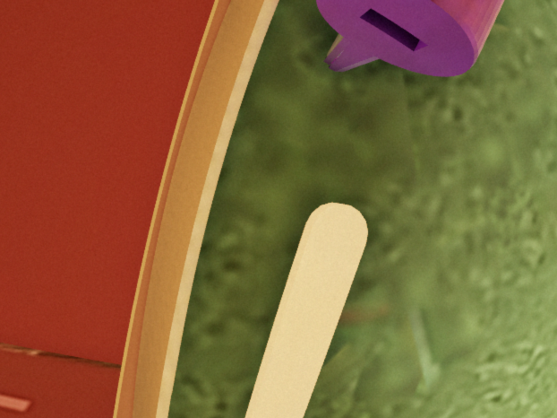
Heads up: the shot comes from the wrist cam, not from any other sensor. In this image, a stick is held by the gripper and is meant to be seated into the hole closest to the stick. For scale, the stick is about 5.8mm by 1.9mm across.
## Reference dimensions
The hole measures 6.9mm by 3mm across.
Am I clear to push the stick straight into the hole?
Not yet. Tilt the stick's back end 6.6° left, pivoting on its leading end. Twist it 3.5° counterclockwise, as seen from its back end. Shift the stick 3.5 mm left and 0.7 mm to the far side. Then guide it straight in.
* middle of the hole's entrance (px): (393, 30)
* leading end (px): (346, 204)
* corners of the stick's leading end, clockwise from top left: (319, 195), (326, 196), (372, 214), (363, 211)
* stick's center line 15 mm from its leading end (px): (297, 347)
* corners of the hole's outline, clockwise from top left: (359, 17), (370, 8), (427, 45), (413, 51)
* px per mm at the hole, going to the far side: 4.3
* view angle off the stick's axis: 86.6°
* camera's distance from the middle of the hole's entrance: 4.4 cm
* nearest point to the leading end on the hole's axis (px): (312, 189)
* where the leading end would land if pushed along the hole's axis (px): (426, 43)
